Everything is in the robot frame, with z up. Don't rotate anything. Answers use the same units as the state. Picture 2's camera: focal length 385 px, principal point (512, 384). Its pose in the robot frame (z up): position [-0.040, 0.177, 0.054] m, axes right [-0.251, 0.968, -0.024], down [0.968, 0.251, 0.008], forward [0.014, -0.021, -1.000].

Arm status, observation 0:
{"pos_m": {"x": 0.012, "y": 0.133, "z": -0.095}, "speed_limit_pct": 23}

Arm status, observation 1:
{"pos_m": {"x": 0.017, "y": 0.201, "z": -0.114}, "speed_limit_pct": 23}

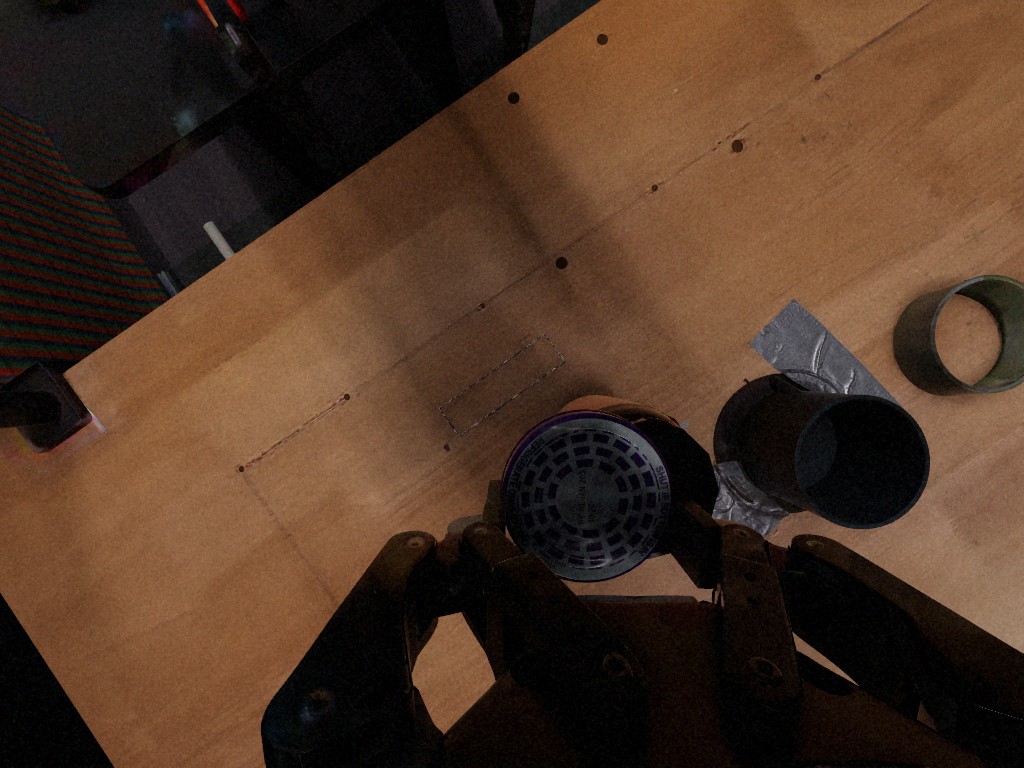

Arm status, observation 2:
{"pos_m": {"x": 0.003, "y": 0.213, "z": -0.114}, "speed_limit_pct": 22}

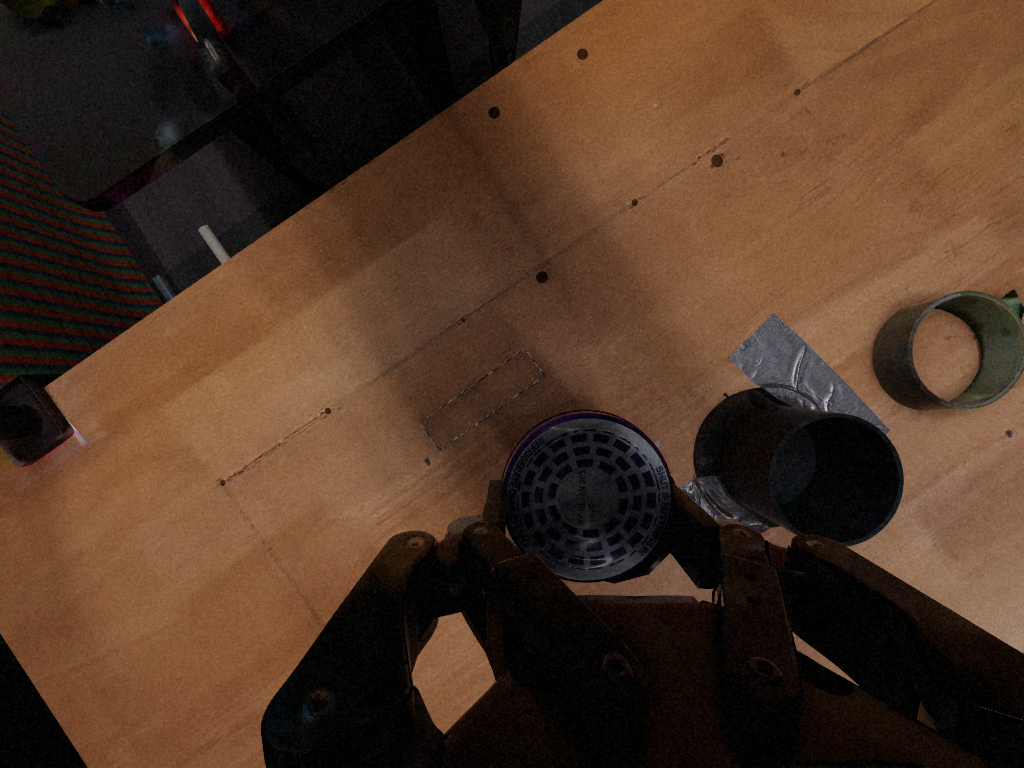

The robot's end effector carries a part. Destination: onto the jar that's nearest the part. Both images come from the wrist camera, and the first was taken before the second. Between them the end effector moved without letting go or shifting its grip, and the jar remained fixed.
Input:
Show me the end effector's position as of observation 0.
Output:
{"x": 0.012, "y": 0.133, "z": -0.095}
